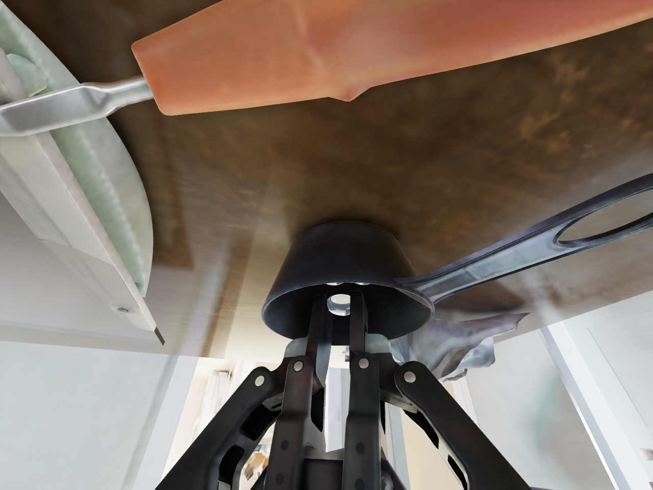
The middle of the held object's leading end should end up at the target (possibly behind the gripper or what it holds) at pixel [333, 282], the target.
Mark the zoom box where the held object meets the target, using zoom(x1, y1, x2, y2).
zoom(290, 230, 390, 330)
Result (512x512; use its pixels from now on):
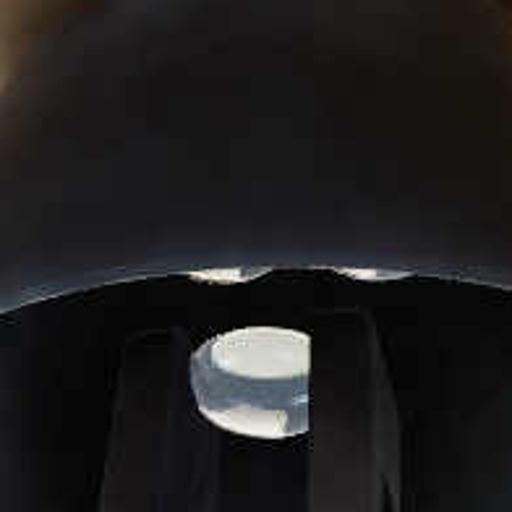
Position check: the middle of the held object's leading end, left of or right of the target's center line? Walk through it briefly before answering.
Leading end at (265, 354), target at (222, 269)
Gap along the axis ≈ 12.8 mm
Pushed straight on, it lands at (263, 260)
Its miss has a component of 41.8 px right
Scale that way ≈ 7.88 px/mm
Offset = 41.8 / 7.88 = 5.3 mm
Final answer: Right
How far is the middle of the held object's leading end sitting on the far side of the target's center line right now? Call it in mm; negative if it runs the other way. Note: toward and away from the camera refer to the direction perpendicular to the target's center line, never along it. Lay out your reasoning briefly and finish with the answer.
Leading end at (265, 354), target at (222, 269)
Gap along the axis ≈ 12.8 mm
Pushed straight on, it lands at (263, 260)
Its miss has a component of 8.7 px towards the camera
Scale that way ≈ 3.8 px/mm
Offset = 8.7 / 3.8 = 2.3 mm
Final answer: -2.3
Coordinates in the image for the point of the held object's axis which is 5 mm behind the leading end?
(265, 393)
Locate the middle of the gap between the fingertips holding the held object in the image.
(265, 371)
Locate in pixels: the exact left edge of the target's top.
(176, 269)
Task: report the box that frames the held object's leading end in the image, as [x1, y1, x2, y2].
[191, 319, 340, 386]
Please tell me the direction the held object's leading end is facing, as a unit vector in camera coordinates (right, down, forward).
[0.04, -0.79, 0.62]
